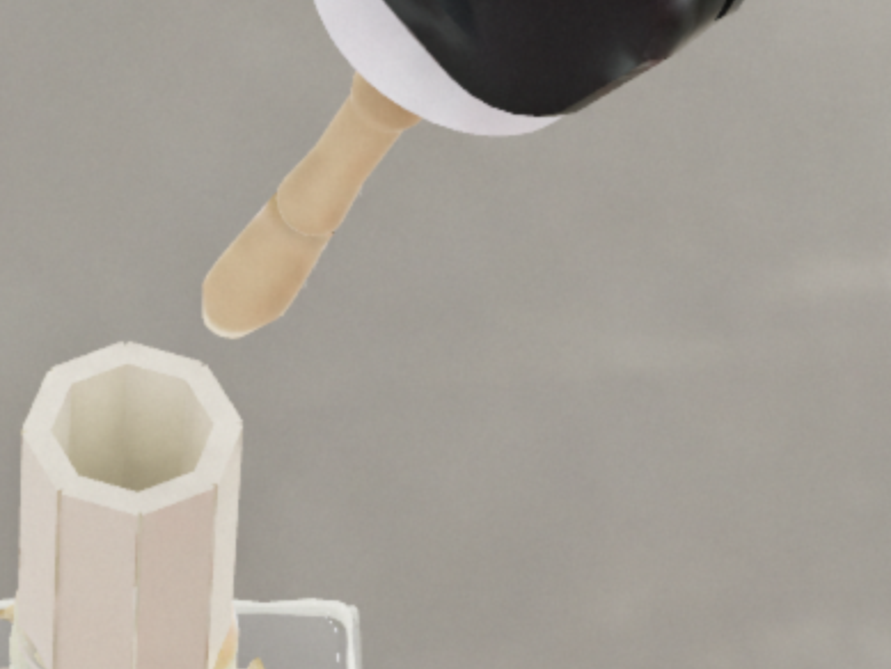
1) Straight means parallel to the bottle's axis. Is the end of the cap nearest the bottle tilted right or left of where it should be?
left
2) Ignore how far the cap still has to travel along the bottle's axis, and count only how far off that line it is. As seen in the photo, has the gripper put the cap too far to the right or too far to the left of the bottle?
It has put it too far to the right.
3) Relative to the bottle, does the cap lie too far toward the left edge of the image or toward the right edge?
It lies too far toward the right edge.
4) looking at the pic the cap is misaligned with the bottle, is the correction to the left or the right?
to the left
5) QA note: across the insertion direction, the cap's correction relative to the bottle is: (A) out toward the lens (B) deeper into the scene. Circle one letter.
A
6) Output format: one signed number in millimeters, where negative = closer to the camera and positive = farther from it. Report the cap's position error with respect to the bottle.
3.8
